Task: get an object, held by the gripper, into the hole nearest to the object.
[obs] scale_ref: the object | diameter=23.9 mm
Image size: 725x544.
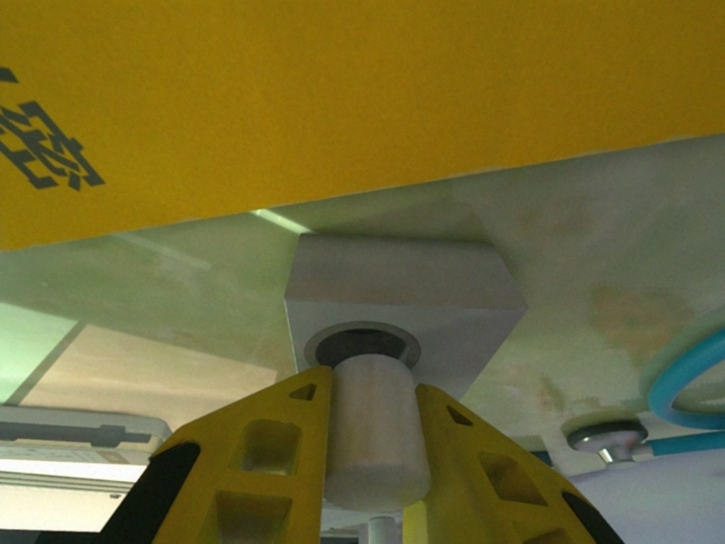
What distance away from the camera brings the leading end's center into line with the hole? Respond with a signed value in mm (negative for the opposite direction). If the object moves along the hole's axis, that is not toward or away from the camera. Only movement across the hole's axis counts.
-9.4
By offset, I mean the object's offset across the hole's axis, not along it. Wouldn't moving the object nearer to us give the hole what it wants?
Yes
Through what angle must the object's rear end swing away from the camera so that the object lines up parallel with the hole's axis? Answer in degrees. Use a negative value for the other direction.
11
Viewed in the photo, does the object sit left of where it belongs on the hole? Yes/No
No
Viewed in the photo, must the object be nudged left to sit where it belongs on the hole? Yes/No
Yes
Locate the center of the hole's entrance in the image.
x=362, y=356
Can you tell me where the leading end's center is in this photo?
x=370, y=383
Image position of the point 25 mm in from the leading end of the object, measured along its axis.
x=374, y=486
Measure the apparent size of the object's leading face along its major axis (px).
84 px
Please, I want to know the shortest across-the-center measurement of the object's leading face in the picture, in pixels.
53 px
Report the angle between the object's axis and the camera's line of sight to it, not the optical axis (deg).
54°
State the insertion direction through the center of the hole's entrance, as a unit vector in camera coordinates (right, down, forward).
[-0.01, -0.68, 0.73]
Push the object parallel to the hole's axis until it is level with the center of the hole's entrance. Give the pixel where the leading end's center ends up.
x=370, y=372
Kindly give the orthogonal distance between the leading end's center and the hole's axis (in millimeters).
9.7 mm
